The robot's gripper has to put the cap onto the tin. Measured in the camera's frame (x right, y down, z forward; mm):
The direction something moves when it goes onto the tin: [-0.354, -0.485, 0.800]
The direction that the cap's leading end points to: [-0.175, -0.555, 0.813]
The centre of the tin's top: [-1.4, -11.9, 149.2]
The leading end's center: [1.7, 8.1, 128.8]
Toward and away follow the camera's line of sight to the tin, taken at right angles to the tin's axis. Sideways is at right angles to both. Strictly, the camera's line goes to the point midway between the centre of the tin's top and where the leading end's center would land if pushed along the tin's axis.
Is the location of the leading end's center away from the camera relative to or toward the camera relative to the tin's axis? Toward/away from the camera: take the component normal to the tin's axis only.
Away

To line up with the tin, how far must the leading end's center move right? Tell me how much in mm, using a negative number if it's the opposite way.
9.3

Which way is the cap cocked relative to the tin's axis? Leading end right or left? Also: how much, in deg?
11° right
